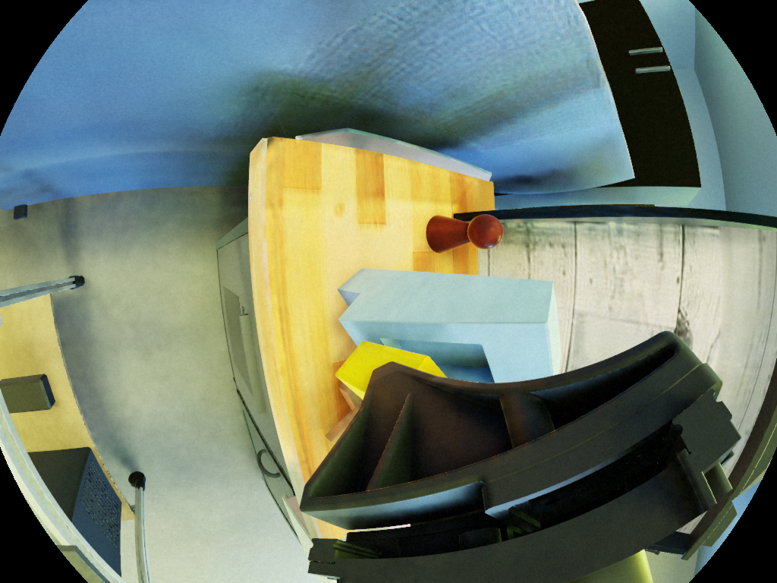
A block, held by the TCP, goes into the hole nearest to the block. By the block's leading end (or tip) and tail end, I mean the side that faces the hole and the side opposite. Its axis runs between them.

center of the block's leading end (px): (406, 362)
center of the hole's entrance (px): (435, 360)
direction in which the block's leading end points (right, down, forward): [0.59, -0.69, 0.41]
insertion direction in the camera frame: [0.48, -0.63, 0.61]
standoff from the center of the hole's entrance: 0.7 cm
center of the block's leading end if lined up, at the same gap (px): (429, 371)
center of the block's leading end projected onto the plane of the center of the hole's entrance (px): (412, 352)
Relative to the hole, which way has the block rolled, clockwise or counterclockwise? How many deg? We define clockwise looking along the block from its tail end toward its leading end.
counterclockwise, 9 degrees
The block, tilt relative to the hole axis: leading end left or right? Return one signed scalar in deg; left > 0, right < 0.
-6
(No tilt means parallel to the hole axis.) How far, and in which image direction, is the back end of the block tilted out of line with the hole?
6° to the left
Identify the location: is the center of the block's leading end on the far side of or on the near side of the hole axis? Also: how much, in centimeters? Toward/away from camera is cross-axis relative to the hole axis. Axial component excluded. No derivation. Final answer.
far side, 0.4 cm
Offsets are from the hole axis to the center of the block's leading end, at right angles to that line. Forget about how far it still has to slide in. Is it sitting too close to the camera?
No
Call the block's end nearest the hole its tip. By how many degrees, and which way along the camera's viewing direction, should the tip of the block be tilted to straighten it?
12° away from the camera
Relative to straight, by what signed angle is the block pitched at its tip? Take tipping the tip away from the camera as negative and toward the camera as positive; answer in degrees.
+12°
